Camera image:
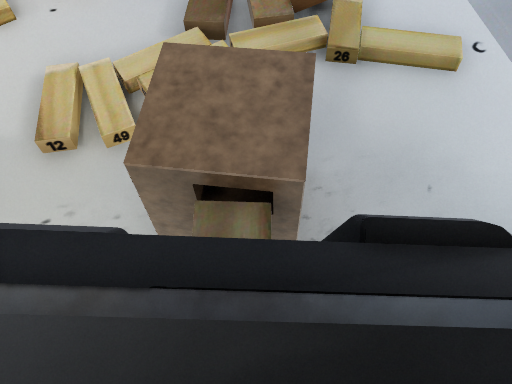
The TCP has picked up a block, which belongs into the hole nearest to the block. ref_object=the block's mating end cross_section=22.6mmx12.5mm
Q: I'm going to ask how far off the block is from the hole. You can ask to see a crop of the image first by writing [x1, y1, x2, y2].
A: [180, 140, 330, 290]
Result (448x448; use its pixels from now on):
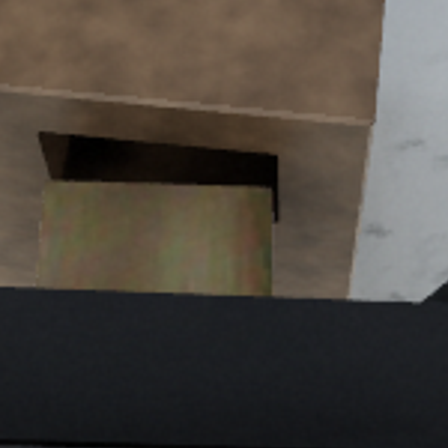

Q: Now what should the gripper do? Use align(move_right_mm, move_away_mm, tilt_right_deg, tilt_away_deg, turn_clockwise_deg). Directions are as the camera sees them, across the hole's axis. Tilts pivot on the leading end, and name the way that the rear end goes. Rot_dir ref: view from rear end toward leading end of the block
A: align(-0.2, 0.1, -7, -3, -4)

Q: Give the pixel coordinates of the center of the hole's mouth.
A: (162, 179)

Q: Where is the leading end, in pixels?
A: (159, 208)

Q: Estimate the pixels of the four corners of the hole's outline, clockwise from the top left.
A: (36, 131), (280, 154), (278, 223), (55, 200)

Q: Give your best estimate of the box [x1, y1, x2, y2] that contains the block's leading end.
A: [43, 178, 275, 236]

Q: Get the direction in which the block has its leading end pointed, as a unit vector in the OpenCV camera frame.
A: [0.01, -0.89, 0.45]

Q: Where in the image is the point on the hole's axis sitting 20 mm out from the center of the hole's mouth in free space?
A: (130, 359)

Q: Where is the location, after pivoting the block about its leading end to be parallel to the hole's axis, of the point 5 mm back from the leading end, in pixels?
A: (151, 252)

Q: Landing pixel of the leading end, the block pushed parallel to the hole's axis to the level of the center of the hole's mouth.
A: (164, 178)

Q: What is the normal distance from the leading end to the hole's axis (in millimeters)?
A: 0
